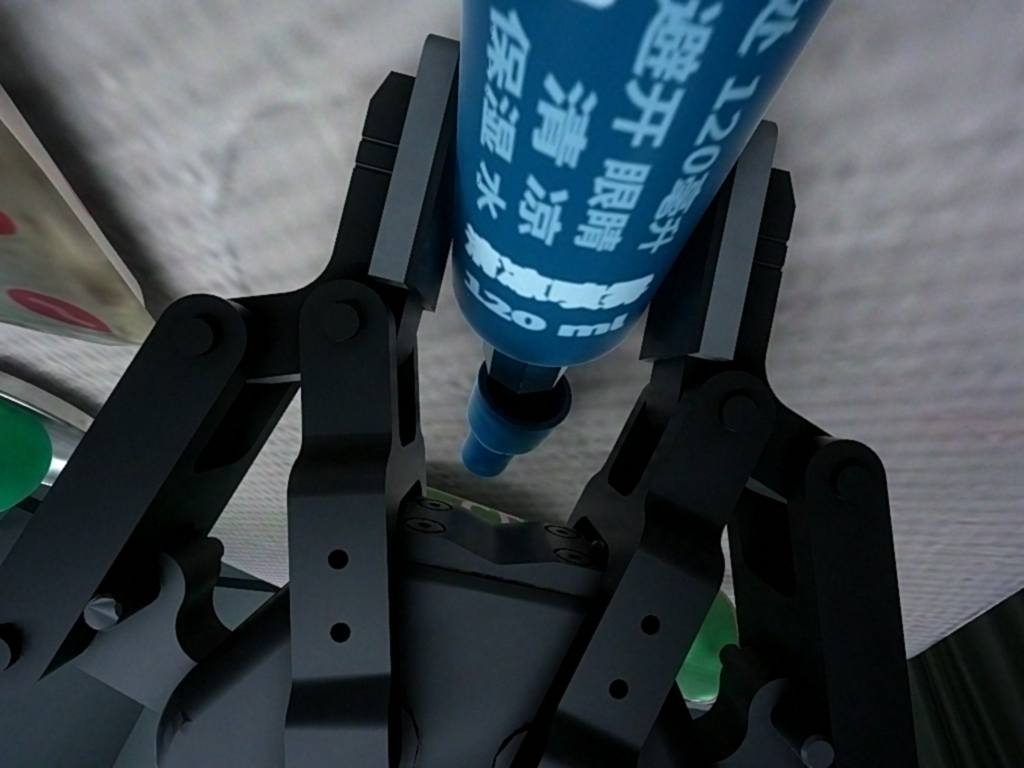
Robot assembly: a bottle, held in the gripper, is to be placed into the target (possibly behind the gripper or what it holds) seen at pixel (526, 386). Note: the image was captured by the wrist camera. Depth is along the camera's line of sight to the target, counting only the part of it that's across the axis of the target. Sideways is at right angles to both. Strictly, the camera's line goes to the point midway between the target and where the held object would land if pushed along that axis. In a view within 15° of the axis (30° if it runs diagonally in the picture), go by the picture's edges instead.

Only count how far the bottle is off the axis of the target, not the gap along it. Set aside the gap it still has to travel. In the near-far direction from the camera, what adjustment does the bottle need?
Move it farther from the camera.
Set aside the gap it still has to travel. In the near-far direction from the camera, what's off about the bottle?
It's too near the camera.
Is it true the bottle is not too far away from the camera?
Yes
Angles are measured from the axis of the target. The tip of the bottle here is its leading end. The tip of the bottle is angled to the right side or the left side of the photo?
It is angled to the right side.
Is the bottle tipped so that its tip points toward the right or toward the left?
Its tip points toward the right.
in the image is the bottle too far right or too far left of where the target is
too far left
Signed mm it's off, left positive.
4.2 mm
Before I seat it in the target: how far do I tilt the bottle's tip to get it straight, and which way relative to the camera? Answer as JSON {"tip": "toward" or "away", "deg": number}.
{"tip": "toward", "deg": 9}
